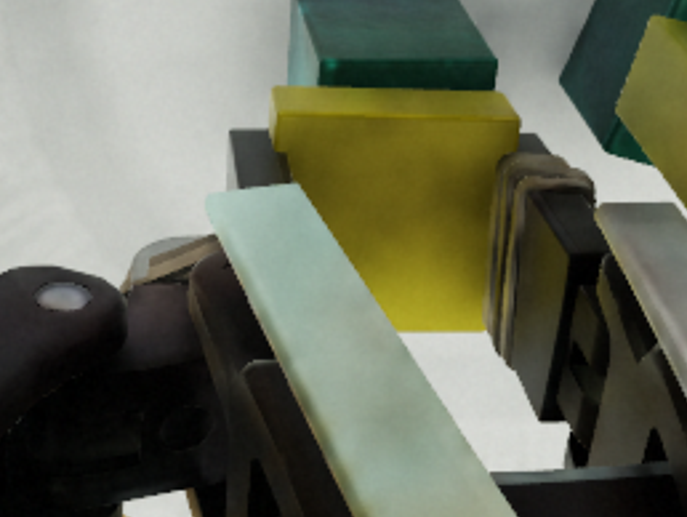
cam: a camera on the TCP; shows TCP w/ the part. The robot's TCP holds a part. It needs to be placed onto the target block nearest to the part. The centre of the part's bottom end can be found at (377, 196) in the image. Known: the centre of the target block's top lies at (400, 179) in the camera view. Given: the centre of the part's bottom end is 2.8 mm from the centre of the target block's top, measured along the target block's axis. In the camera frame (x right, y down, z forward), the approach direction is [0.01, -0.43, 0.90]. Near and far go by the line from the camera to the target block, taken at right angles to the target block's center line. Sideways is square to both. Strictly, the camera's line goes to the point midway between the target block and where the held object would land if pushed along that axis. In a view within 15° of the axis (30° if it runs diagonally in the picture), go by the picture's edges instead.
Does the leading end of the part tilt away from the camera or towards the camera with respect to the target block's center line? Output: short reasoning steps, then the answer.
If it were straight, the part would be seen about 33° from end-on
It's seen about 28° from end-on
Its back end leans 33 - 28 = 5° towards the camera, so its leading end points away from the camera
=> away
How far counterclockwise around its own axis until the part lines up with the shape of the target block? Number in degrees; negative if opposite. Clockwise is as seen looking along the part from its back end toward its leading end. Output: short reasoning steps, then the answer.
Across its leading end, its midline runs from (262, 194) to (489, 197)
Matched to the target block, that would run from (261, 197) to (490, 194)
So it's rolled about 2° clockwise
=> 2
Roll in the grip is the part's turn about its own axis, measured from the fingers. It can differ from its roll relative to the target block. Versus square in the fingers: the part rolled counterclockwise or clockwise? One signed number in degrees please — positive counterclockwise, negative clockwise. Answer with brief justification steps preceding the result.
Across its leading end, its midline runs from (262, 194) to (489, 197)
Square in the fingers, that would run from (262, 195) to (489, 196)
So it's rolled about 1° clockwise
=> -1
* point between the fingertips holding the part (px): (376, 200)
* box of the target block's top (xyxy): [302, 59, 501, 290]
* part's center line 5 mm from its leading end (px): (383, 213)
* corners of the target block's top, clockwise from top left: (319, 61), (501, 59), (470, 284), (302, 290)
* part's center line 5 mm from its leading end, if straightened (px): (384, 216)
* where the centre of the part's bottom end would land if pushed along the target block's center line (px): (374, 185)
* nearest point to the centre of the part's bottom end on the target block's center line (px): (404, 189)
